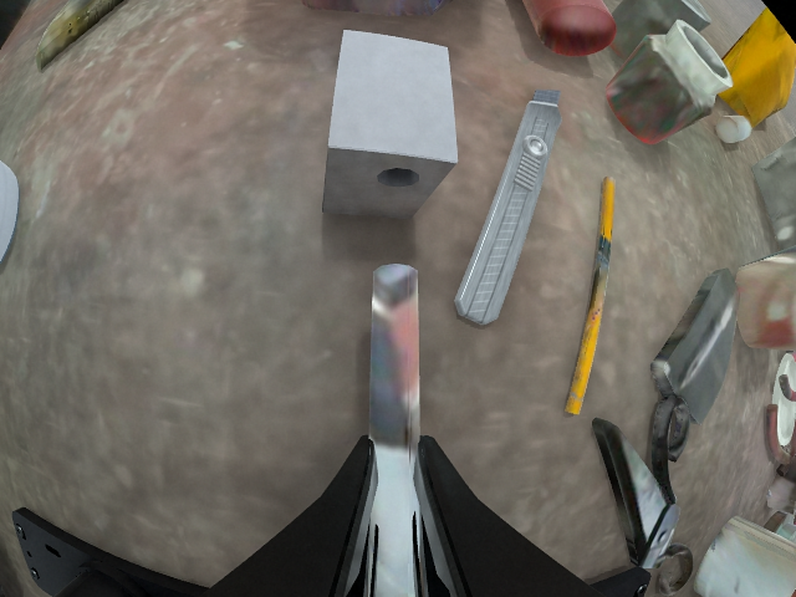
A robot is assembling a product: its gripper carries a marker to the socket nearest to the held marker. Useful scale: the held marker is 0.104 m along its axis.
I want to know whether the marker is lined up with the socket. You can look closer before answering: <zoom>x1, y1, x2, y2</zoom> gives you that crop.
<zoom>230, 50, 570, 390</zoom>
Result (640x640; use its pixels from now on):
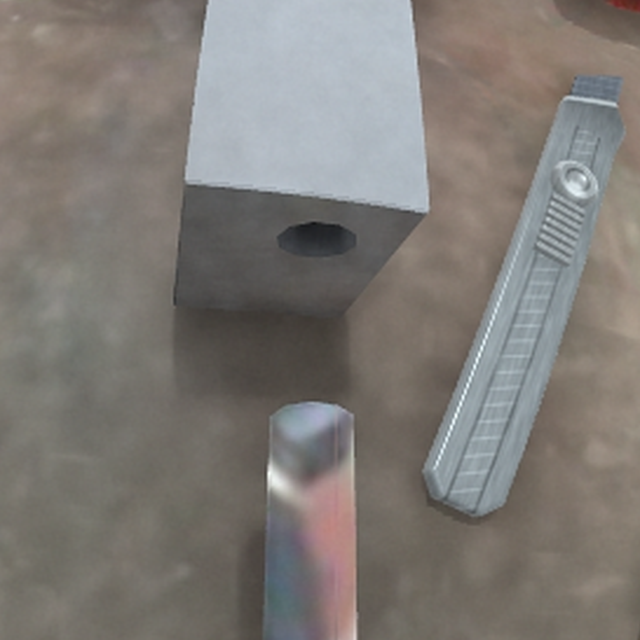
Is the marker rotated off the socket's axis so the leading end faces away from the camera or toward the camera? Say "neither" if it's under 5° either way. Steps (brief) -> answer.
If it were straight, the marker would be seen about 79° from end-on
It's seen about 63° from end-on
Its back end leans 79 - 63 = 16° toward the camera, so its leading end points away from the camera
Final answer: Away
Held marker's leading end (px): (312, 421)
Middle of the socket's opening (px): (316, 240)
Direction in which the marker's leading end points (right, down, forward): [0.00, -0.92, 0.39]
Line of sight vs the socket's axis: 63°
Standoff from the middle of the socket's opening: 34.7 mm
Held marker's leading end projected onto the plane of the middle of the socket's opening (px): (314, 236)
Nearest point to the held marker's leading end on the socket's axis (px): (315, 423)
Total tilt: 16°
